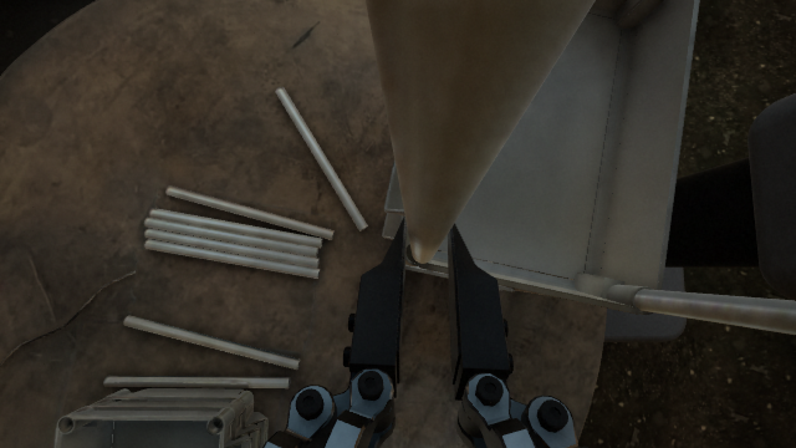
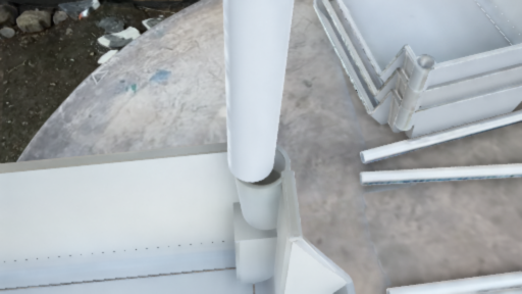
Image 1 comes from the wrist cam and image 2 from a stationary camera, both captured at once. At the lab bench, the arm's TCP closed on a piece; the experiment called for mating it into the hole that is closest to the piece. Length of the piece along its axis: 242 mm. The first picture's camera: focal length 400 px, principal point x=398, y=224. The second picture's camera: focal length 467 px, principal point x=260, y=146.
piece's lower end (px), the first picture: x=423, y=252
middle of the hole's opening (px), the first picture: x=417, y=251
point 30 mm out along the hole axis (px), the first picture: x=422, y=249
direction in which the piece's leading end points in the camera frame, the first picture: [0.05, 0.14, 0.99]
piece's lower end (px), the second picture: x=250, y=162
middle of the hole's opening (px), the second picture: x=261, y=164
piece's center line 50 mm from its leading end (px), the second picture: x=256, y=45
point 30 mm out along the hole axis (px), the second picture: x=255, y=104
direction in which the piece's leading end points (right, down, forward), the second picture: [-0.04, 0.55, 0.83]
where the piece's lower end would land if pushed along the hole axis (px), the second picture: x=251, y=165
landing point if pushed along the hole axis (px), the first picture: x=422, y=252

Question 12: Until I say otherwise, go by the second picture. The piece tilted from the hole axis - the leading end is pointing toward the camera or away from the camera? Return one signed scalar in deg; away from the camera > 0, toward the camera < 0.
1

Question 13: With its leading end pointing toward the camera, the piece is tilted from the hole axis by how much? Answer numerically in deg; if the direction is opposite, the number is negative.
-1

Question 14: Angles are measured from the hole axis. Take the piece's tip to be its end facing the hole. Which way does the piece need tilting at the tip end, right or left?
Right

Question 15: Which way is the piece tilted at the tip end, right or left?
Left

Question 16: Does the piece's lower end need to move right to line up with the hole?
yes

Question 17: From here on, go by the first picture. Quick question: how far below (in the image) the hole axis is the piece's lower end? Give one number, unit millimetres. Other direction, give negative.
0

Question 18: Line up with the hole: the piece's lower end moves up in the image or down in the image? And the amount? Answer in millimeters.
0 mm
